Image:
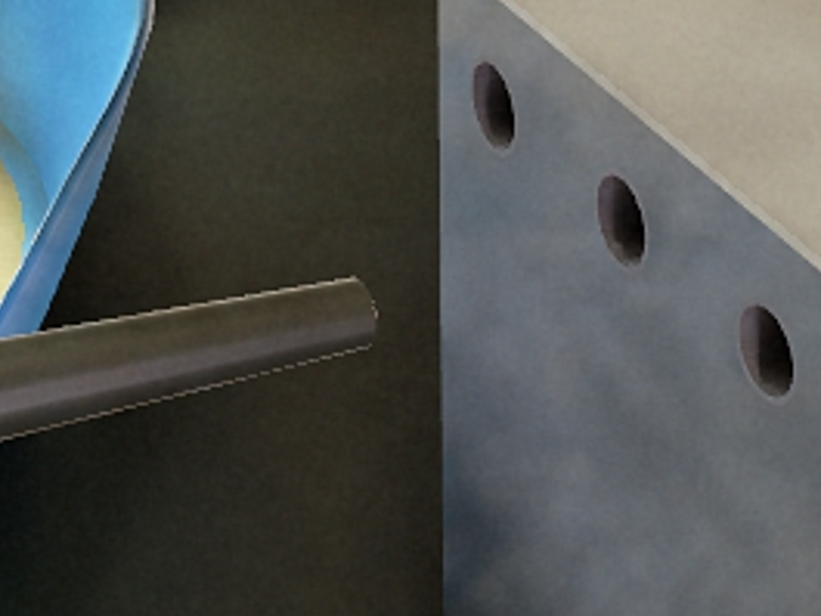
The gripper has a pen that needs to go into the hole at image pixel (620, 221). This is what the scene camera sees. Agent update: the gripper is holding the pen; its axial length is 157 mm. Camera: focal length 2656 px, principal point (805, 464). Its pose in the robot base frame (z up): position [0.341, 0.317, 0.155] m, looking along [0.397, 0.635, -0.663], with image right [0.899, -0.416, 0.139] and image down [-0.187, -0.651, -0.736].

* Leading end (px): (375, 309)
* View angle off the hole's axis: 63°
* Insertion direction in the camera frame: [0.82, -0.29, 0.49]
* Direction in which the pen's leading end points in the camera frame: [0.81, -0.22, 0.55]
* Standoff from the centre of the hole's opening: 20.4 mm
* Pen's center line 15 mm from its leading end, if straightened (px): (122, 381)
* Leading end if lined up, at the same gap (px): (323, 304)
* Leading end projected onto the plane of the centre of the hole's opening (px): (682, 222)
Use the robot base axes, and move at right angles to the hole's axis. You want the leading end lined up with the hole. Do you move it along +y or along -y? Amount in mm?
+y, 6.3 mm
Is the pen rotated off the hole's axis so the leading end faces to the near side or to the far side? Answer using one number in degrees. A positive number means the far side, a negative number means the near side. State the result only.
3
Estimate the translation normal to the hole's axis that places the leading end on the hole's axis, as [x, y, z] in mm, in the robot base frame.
[-1.0, 6.3, -4.4]
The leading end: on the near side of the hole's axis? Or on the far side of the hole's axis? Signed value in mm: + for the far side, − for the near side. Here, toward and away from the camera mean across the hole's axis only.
-7.7
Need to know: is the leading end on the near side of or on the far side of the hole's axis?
Near side
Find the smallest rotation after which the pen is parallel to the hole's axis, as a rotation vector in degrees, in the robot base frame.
[1, -5, 0]
